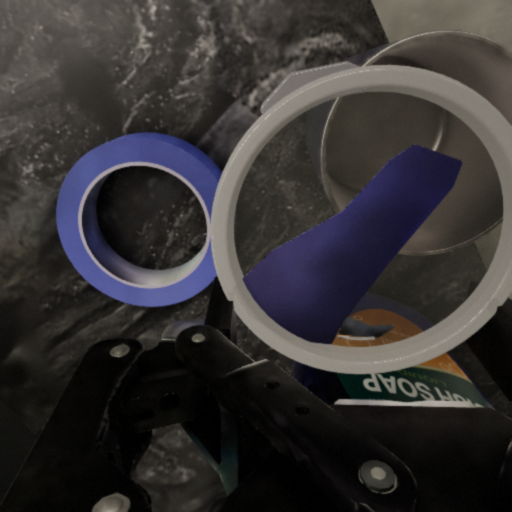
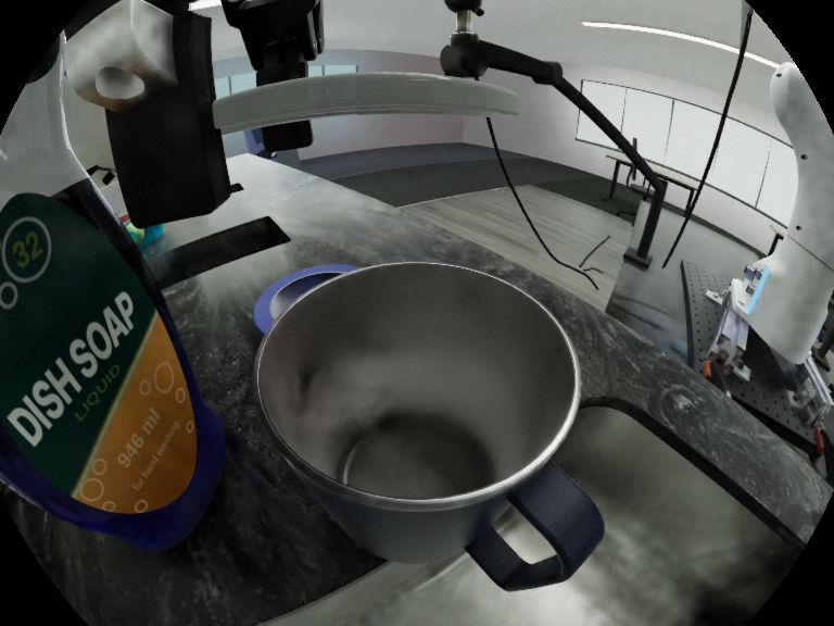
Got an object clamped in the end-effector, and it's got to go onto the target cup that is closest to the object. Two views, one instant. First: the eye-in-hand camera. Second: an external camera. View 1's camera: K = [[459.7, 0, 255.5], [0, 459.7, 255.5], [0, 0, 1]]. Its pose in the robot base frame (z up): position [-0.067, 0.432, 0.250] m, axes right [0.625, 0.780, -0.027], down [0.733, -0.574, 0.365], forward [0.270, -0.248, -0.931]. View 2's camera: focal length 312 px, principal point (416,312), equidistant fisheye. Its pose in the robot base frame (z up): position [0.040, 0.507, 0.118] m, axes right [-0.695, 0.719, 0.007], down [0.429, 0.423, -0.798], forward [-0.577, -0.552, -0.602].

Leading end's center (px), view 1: (359,236)
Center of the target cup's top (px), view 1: (431,152)
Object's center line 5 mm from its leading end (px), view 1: (362,242)
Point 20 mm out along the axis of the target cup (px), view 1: (450,161)
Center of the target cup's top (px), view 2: (417,339)
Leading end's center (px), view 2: (344,115)
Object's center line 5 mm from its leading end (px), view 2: (344,99)
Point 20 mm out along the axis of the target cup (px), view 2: (418,272)
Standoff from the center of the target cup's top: 54.2 mm
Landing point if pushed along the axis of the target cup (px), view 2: (357,273)
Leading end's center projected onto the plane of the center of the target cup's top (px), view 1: (335,193)
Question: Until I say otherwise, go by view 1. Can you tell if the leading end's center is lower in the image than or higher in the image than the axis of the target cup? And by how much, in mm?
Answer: Lower, 16.9 mm
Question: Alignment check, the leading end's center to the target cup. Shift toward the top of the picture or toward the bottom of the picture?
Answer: Up
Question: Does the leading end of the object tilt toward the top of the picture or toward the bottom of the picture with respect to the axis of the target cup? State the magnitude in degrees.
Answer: 0°
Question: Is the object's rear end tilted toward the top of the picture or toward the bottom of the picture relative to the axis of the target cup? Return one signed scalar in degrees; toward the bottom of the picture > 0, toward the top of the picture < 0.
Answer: 0
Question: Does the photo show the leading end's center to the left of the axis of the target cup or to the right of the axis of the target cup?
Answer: Left
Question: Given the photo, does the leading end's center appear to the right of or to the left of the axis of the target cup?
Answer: Left
